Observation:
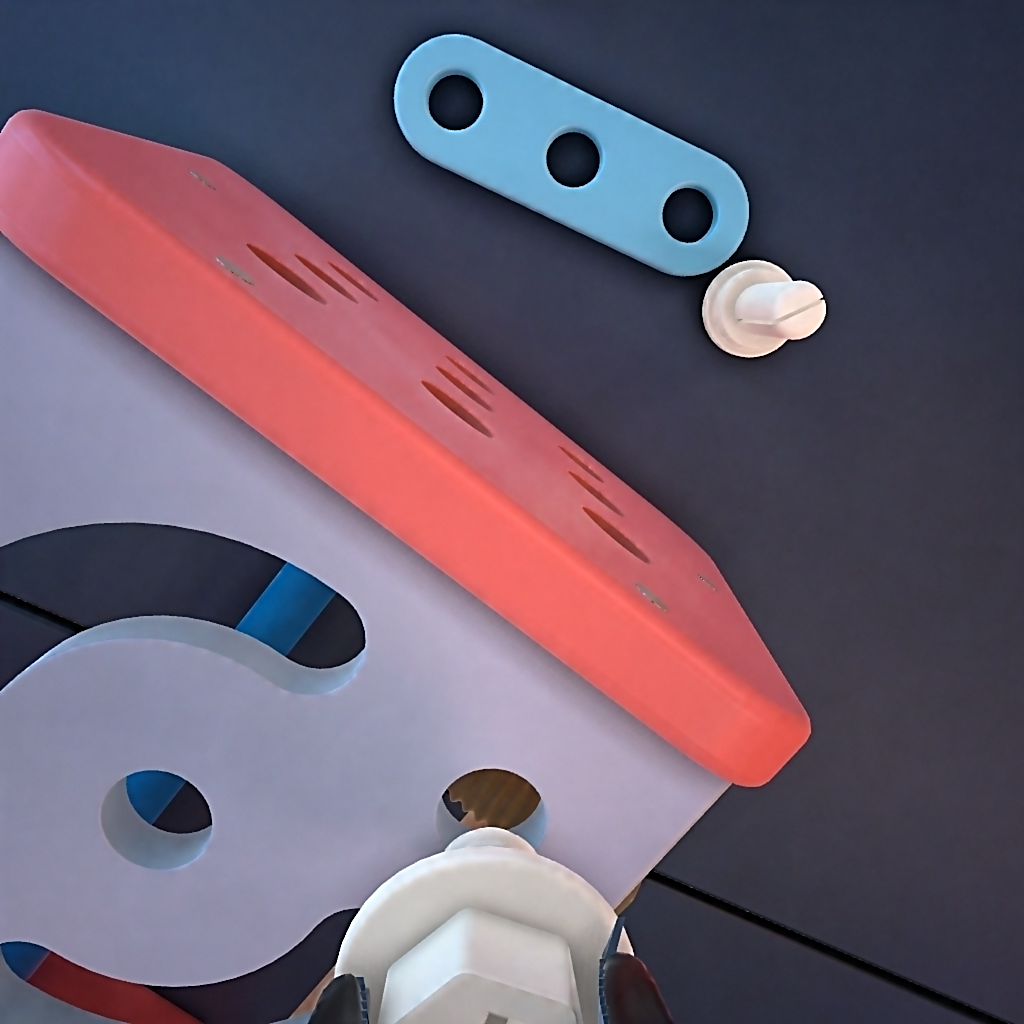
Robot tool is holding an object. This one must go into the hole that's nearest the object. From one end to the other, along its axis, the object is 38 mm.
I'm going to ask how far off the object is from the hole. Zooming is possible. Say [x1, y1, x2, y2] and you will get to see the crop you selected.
[340, 584, 780, 1024]
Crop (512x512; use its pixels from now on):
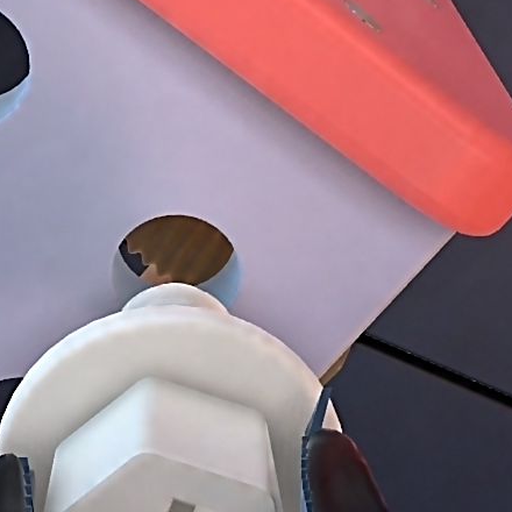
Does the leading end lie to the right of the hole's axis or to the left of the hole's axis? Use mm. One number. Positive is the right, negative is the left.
0
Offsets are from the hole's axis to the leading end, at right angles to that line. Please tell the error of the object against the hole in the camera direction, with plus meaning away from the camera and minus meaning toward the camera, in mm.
+4 mm
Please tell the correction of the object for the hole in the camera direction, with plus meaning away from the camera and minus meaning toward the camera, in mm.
-4 mm
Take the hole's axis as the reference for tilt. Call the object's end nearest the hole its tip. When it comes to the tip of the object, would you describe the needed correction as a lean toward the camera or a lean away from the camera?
Toward
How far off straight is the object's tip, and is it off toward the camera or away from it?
4.1°, away from the camera
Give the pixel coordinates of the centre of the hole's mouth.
(175, 273)
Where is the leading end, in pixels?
(171, 330)
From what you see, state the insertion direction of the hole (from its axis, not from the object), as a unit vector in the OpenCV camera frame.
[-0.01, -0.22, 0.98]
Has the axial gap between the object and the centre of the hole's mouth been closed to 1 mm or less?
No
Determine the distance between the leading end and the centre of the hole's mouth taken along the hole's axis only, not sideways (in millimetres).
5
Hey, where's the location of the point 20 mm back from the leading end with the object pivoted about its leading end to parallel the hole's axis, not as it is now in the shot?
(167, 449)
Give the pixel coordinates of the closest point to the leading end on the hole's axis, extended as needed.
(175, 299)
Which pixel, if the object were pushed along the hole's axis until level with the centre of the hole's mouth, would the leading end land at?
(172, 303)
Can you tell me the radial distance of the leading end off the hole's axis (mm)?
4
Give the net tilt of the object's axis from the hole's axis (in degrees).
4.1
